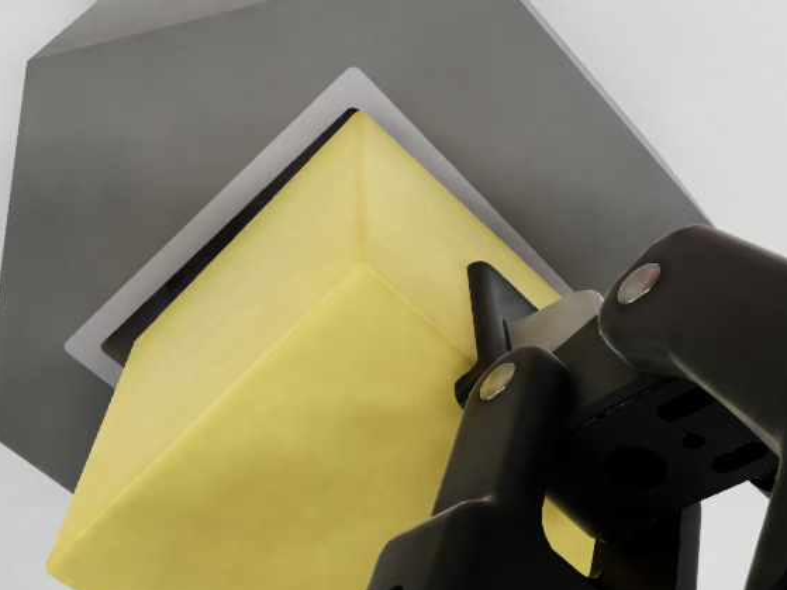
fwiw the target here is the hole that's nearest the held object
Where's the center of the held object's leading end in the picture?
(365, 334)

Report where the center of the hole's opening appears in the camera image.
(349, 349)

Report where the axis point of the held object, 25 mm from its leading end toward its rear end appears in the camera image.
(366, 408)

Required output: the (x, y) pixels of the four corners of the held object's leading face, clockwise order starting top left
(359, 105), (595, 326), (369, 518), (132, 341)

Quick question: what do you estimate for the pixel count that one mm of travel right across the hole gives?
5.4

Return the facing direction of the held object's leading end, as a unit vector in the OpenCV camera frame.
[-0.04, -0.48, 0.88]

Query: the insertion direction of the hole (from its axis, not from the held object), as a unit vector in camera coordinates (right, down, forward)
[-0.03, -0.49, 0.87]

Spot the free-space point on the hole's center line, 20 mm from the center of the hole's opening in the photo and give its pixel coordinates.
(347, 408)

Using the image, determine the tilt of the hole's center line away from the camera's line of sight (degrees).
30

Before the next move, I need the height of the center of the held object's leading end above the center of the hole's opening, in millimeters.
0.6

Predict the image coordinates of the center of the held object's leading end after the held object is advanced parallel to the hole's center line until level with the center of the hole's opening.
(365, 332)

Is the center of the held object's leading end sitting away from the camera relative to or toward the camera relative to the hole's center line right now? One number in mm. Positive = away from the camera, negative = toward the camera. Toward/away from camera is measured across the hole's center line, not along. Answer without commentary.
-3.5

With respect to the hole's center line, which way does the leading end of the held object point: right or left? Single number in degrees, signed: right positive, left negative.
0

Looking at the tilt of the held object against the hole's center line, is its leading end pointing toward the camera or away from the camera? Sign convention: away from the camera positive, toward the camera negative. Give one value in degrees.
1

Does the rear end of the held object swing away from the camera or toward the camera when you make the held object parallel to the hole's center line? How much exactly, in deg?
1° away

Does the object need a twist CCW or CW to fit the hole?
It needs a 2° twist CW.

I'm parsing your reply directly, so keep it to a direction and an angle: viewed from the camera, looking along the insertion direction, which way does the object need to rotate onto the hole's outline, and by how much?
clockwise 2°
